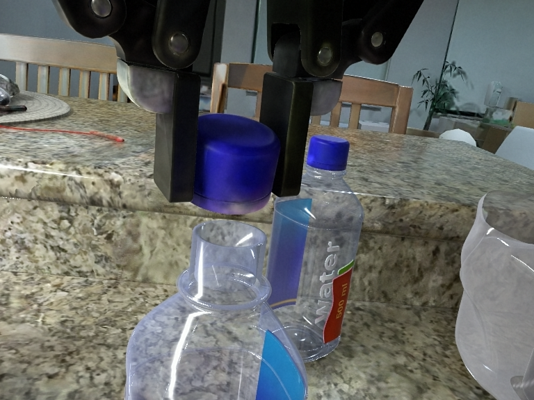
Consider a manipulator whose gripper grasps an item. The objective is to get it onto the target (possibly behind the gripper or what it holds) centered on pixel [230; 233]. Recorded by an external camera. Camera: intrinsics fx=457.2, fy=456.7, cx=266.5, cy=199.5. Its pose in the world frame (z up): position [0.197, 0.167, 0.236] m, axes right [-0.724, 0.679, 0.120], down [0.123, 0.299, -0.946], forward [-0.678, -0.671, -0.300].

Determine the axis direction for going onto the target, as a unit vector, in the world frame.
[0.00, 0.00, -1.00]
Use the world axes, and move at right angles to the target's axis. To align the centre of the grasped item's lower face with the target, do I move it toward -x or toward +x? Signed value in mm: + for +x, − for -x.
-2
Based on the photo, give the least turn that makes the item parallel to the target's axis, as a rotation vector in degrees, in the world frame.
[13, -5, 0]
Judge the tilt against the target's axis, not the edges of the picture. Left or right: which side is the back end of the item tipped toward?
Right
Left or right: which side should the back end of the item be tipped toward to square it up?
Left
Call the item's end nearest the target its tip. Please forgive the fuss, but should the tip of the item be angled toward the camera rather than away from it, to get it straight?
Yes
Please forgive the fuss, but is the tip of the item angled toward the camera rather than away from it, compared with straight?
No
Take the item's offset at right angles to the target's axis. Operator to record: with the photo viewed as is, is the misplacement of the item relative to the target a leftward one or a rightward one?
Leftward
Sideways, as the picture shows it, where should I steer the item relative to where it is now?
Further right
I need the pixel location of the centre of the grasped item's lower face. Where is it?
(224, 189)
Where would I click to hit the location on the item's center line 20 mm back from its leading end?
(234, 133)
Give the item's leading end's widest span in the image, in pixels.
94 px
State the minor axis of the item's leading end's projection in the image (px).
46 px
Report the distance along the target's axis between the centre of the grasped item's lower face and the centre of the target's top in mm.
15 mm
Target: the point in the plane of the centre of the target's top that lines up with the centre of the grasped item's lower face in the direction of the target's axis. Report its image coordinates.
(220, 231)
